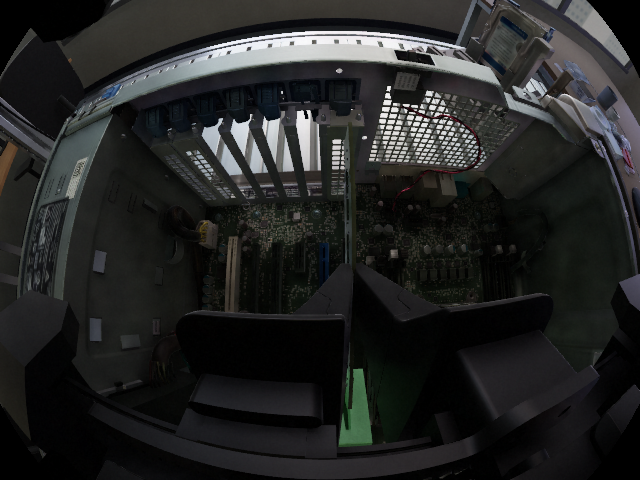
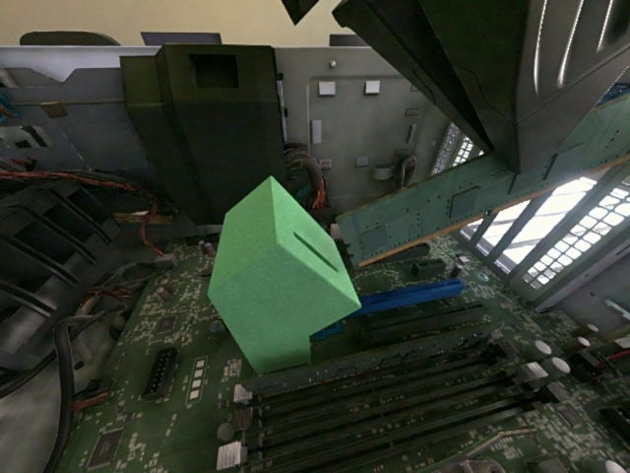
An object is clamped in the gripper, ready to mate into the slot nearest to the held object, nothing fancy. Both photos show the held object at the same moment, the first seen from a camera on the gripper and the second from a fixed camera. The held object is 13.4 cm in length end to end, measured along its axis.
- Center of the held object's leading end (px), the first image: (347, 391)
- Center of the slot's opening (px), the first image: (346, 406)
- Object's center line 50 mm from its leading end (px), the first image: (350, 310)
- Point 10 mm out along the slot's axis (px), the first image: (347, 397)
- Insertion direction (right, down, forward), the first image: [0.02, 0.94, 0.35]
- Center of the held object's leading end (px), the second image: (345, 246)
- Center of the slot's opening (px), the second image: (318, 255)
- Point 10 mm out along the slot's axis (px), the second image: (339, 241)
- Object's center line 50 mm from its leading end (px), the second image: (467, 196)
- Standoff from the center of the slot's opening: 10.6 mm
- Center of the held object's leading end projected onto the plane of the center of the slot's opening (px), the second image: (324, 260)
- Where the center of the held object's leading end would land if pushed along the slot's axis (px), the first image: (347, 400)
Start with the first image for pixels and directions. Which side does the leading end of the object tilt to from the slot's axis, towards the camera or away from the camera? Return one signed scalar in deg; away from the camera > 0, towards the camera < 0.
-16
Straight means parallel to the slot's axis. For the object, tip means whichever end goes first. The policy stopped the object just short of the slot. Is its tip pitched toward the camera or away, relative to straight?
Its tip is pitched toward the camera.
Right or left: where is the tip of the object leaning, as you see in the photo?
right
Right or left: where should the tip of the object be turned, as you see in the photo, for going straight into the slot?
left
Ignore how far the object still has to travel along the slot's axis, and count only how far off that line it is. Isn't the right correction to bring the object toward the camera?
Yes
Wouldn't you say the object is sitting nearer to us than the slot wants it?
No
